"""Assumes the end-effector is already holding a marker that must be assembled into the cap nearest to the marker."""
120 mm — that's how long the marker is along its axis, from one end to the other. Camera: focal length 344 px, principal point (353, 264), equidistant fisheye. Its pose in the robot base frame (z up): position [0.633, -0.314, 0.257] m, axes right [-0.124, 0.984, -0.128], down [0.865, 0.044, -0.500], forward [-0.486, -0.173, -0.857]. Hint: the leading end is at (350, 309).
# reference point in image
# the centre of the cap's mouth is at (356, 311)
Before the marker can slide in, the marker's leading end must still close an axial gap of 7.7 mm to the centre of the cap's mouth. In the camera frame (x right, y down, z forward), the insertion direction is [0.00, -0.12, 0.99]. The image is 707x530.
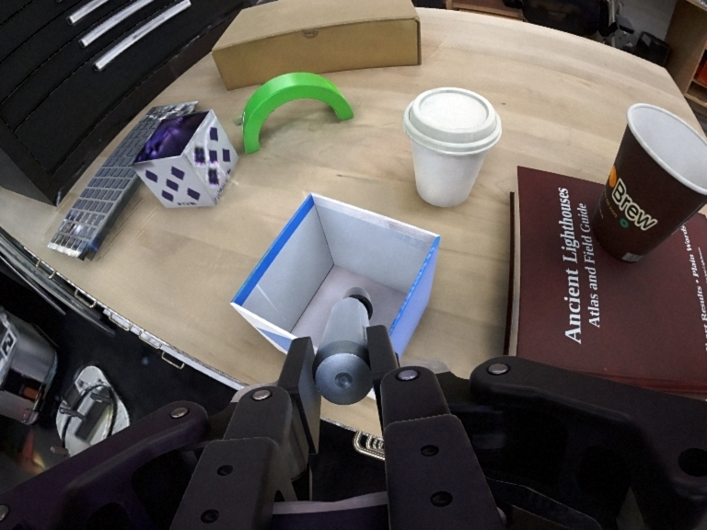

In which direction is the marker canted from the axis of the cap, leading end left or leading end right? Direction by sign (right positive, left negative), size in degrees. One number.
0
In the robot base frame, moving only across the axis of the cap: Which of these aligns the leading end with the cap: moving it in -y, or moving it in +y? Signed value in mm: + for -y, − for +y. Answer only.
-3.9
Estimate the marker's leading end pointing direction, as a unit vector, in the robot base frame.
[-0.54, -0.17, -0.82]
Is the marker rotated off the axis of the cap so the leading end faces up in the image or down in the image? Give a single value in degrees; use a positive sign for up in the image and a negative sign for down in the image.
-3
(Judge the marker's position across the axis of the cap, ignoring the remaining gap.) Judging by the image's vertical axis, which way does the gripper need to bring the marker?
Down
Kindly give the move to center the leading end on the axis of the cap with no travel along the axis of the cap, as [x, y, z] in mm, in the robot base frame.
[2.1, 3.9, -2.4]
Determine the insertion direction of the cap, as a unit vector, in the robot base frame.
[-0.59, -0.17, -0.79]
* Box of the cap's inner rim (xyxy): [342, 297, 369, 323]
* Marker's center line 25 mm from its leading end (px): (349, 317)
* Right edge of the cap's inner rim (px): (369, 311)
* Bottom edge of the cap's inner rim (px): (356, 324)
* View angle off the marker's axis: 11 degrees
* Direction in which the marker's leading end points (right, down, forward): [0.01, -0.06, 1.00]
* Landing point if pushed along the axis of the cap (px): (350, 306)
